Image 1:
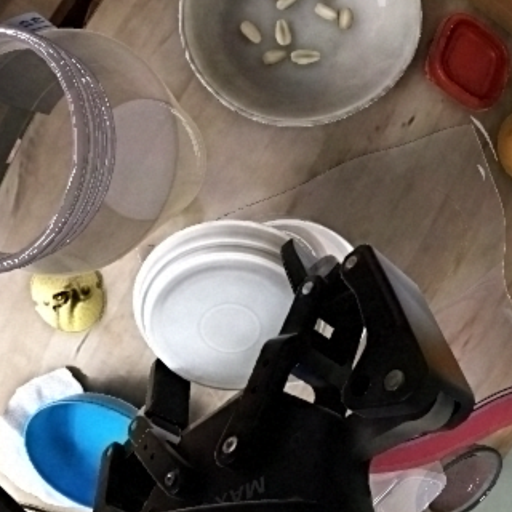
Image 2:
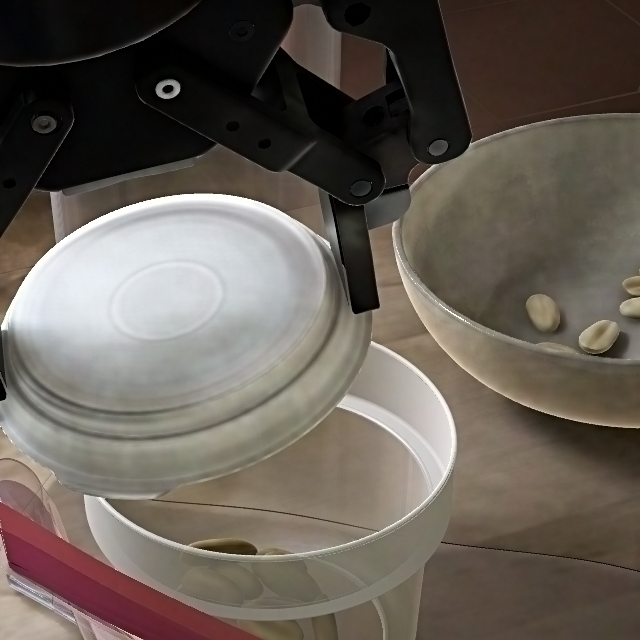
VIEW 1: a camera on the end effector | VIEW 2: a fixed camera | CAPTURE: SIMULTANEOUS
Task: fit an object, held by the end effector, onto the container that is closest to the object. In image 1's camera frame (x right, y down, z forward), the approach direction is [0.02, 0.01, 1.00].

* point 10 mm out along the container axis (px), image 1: (289, 314)
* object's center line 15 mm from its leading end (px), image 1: (231, 331)
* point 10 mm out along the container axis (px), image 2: (265, 396)
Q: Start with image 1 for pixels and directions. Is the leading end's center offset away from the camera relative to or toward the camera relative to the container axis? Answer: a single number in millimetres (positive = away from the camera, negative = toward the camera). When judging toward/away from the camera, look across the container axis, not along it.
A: -6
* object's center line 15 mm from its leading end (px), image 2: (164, 302)
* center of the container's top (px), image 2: (265, 429)
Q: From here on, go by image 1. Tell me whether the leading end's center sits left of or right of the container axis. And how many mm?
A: left, 28 mm
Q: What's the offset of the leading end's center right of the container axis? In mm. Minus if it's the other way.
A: -28
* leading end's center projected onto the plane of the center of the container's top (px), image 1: (232, 306)
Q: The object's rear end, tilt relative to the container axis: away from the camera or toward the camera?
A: away
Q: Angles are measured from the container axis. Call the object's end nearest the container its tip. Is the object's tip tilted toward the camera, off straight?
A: Yes.
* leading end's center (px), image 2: (177, 347)
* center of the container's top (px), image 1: (287, 307)
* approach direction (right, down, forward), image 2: [0.00, 0.83, 0.56]
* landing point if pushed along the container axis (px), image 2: (179, 386)
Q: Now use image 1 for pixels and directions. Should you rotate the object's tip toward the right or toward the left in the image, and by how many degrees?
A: Toward the left, 4°
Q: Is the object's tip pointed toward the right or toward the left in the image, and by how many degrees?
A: Toward the right, 4°
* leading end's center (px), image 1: (232, 314)
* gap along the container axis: 12 mm
